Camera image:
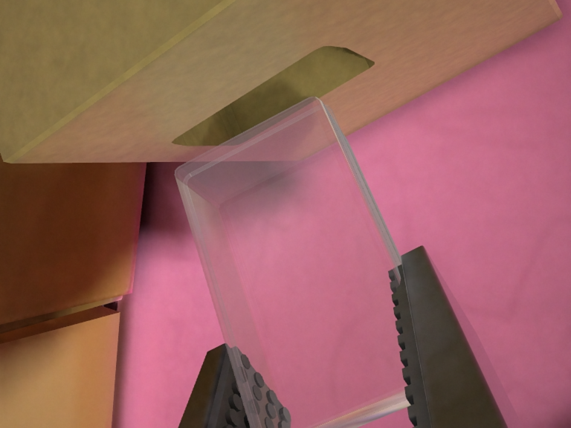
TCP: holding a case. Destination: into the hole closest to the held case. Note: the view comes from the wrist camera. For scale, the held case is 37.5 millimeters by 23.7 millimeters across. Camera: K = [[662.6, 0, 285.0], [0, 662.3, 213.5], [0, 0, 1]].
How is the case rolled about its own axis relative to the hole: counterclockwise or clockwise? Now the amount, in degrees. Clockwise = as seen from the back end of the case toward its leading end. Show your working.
Across its leading end, its midline runs from [192, 184] to [332, 111]
Matched to the hole, that would run from [204, 191] to [323, 102]
So it's rolled about 16° clockwise
Answer: clockwise, 16 degrees

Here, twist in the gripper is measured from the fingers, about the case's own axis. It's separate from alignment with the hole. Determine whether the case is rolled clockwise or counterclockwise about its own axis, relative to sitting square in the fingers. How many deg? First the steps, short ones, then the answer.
Across its leading end, its midline runs from [192, 184] to [332, 111]
Square in the fingers, that would run from [196, 187] to [330, 108]
So it's rolled about 5° clockwise
Answer: clockwise, 5 degrees

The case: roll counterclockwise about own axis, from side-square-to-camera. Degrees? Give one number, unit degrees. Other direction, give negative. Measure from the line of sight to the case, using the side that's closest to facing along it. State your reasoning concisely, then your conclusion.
Across its leading end, its midline runs from [192, 184] to [332, 111]
Square to the camera, that would run from [185, 177] to [336, 120]
So it's rolled about 13° counterclockwise
Answer: 13

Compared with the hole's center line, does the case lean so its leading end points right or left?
right

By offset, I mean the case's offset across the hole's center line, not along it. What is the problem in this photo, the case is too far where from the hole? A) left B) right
A

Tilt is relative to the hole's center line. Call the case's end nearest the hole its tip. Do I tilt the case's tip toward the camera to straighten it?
Yes.

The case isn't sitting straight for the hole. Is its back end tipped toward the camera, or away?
Toward

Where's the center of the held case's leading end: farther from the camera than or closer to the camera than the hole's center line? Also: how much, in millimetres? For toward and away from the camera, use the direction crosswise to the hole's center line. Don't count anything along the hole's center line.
farther, 11.6 mm

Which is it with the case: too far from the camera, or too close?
Too far from the camera, 11.6 mm.

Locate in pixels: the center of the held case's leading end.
[261, 149]

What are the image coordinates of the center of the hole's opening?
[275, 102]

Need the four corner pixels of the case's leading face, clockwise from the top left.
[167, 166], [316, 86], [346, 133], [214, 201]

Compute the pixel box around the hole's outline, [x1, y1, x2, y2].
[164, 41, 381, 147]

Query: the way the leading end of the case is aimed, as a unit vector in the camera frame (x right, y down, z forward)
[-0.32, -0.84, 0.44]

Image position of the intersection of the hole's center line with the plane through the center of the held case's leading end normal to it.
[284, 124]

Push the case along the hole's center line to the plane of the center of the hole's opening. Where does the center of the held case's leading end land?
[252, 128]

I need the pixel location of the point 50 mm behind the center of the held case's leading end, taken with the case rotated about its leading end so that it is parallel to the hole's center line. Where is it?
[348, 355]

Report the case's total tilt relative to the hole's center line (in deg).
19 degrees
